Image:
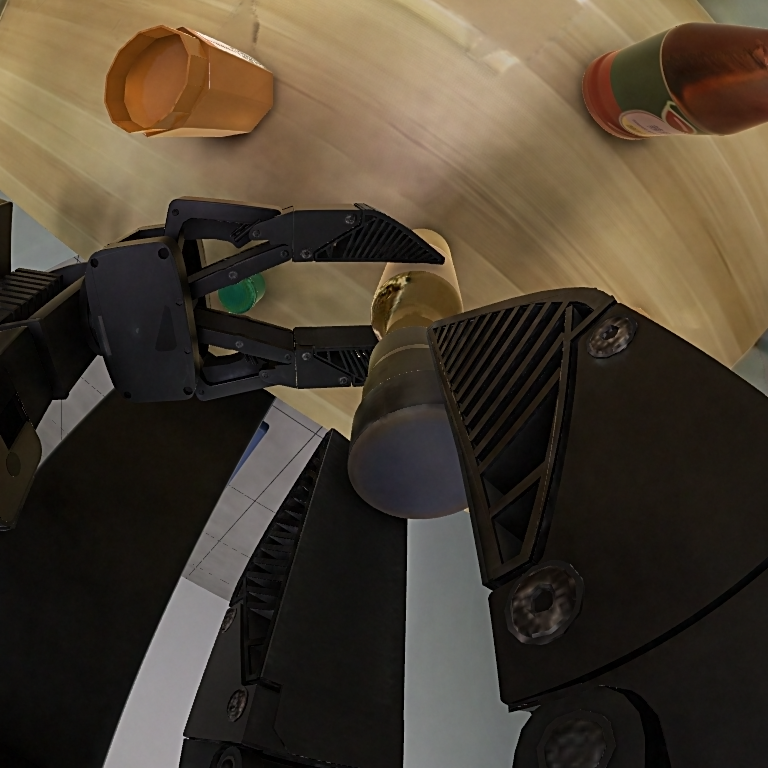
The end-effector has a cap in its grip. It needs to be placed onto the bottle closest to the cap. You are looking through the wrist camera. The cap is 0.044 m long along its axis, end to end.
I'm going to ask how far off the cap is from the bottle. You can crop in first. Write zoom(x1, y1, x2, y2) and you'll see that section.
zoom(280, 140, 620, 480)
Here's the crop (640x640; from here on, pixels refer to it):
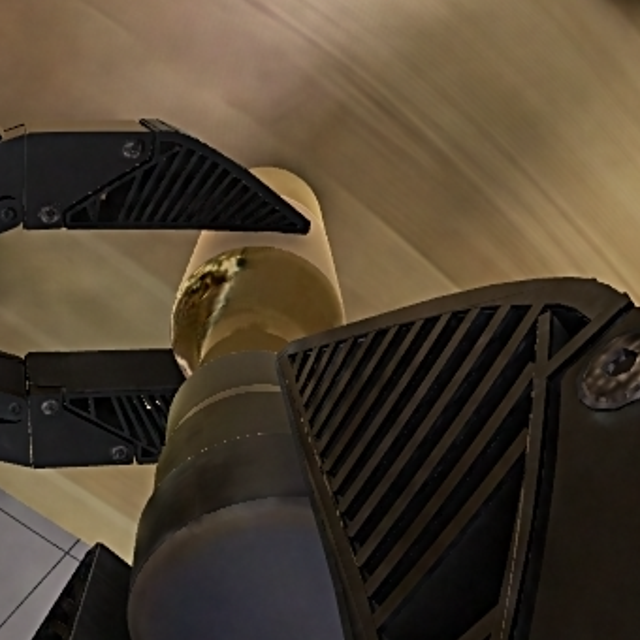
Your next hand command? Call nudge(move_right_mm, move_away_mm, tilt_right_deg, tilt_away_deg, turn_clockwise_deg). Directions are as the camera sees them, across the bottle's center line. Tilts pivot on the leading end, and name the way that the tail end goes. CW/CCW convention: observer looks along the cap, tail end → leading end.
nudge(-0.3, 12.2, -7, 3, 0)
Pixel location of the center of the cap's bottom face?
(251, 426)
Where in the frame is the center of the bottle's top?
(253, 384)
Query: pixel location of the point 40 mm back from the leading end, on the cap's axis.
(276, 593)
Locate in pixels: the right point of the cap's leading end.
(333, 429)
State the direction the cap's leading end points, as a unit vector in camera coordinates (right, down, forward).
[-0.01, -0.51, 0.86]
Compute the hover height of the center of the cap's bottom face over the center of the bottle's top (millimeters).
39 mm
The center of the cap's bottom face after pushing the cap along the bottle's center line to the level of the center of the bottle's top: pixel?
(259, 332)
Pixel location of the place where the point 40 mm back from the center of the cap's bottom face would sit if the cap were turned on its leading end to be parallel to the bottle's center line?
(234, 603)
